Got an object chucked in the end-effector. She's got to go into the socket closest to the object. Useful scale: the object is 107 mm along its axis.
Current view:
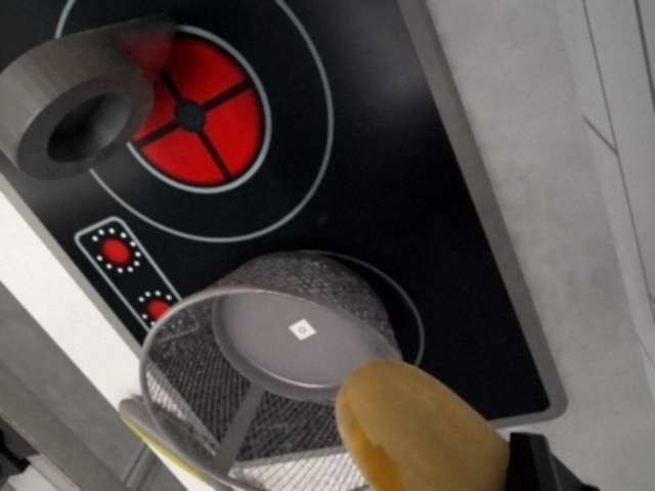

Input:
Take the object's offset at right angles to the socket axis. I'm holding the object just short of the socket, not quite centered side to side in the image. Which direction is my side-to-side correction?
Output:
Leftward.
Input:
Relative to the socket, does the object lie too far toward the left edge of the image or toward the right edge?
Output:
It lies too far toward the right edge.
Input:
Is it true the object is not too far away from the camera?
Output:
Yes
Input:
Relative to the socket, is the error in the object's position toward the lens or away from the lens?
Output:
Toward the lens
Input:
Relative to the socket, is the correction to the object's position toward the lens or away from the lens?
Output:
Away from the lens
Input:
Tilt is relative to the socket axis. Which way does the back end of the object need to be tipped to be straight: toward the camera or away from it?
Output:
The back end needs to be tipped toward the camera.
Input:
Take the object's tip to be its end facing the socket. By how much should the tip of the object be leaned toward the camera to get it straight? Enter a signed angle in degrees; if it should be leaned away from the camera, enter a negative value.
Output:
-2°
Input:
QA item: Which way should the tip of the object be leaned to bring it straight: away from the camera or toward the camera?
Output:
The tip should be leaned 2° away from the camera.
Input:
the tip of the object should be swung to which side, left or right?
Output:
right
